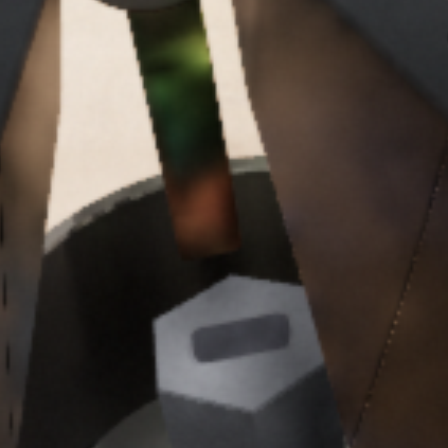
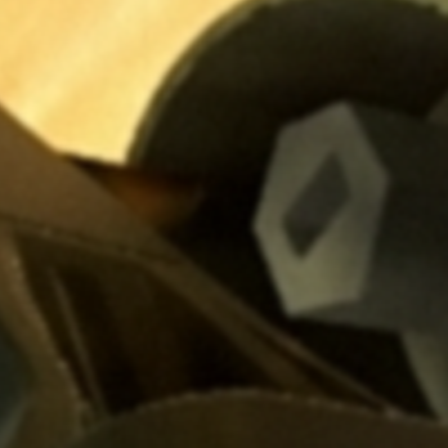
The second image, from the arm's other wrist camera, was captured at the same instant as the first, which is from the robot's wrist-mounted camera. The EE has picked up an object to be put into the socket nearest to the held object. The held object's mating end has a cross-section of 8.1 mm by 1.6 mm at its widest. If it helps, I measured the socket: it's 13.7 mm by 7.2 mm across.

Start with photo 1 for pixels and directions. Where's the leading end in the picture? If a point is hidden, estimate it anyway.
(211,255)
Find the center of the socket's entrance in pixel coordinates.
(241,337)
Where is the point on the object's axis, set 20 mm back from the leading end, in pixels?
(187,128)
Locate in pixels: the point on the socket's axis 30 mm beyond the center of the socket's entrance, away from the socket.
(209,168)
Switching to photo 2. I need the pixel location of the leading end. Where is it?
(194,208)
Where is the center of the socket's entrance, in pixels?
(316,206)
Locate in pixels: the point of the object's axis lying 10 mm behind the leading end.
(122,195)
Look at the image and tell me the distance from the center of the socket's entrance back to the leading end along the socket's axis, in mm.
18.3
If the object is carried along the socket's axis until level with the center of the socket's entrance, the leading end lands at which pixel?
(316,231)
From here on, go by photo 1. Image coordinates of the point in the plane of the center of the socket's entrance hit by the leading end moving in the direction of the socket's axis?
(231,353)
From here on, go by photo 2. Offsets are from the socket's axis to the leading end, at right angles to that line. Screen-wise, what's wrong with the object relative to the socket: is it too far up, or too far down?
It's too far down on the screen.
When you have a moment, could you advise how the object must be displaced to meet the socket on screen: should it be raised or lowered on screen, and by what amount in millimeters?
Raised, 3.0 mm
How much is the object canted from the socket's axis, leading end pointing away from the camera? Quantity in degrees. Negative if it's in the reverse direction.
+1
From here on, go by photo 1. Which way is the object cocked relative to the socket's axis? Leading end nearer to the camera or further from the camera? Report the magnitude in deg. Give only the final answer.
1° further
